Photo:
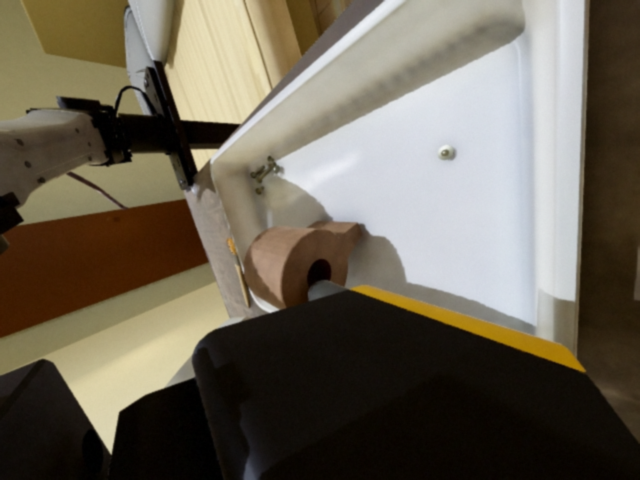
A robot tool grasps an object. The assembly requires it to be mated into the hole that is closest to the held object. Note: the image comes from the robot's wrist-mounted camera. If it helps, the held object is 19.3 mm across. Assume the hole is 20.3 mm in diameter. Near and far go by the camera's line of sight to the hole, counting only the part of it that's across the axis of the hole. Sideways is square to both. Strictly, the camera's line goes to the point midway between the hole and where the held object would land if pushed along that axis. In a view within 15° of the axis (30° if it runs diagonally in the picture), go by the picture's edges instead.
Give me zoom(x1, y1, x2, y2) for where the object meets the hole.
zoom(290, 230, 390, 330)
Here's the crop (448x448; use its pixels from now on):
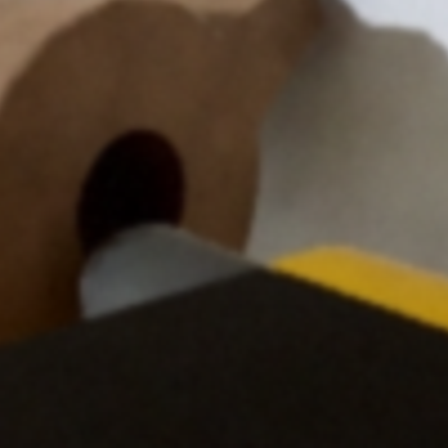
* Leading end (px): (119, 275)
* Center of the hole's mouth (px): (134, 204)
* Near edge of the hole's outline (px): (82, 184)
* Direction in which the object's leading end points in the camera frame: [-0.52, -0.12, 0.84]
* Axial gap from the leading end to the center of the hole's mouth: 1.3 mm
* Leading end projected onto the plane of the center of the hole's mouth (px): (113, 272)
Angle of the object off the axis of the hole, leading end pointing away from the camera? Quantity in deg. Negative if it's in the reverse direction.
+11.8
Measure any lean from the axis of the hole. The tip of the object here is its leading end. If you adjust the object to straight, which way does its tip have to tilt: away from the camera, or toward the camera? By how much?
Toward the camera, 11.8 degrees
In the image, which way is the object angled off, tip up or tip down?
Tip up
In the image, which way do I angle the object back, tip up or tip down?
Tip down
